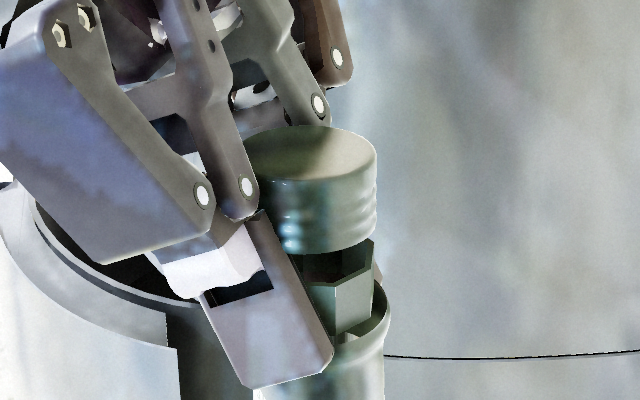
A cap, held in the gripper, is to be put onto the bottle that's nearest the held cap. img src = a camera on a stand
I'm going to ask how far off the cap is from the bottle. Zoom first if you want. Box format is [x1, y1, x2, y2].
[190, 90, 460, 360]
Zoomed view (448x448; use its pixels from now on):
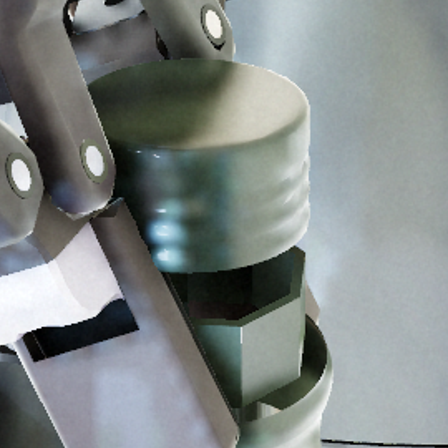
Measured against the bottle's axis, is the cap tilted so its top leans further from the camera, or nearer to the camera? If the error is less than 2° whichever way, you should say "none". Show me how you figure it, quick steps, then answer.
If it were straight, the cap would be seen about 54° from end-on
It's seen about 65° from end-on
Its top leans 65 - 54 = 11° further from the camera, so its lower end points nearer to the camera
Answer: Further
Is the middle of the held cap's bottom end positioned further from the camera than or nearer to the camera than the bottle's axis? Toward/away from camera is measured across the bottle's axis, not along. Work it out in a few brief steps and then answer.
Lower end at [191, 221], bottle at [212, 269]
Gap along the axis ≈ 5.1 mm
Pushed straight on, it lands at [191, 252]
Its miss has a component of 17.5 px further from the camera
Scale that way ≈ 4.47 px/mm
Offset = 17.5 / 4.47 = 3.9 mm
Answer: Further
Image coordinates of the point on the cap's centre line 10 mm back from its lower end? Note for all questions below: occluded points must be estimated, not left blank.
[190, 152]
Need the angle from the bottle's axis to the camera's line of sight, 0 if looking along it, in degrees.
54
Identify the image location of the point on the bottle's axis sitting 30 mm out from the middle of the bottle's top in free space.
[211, 79]
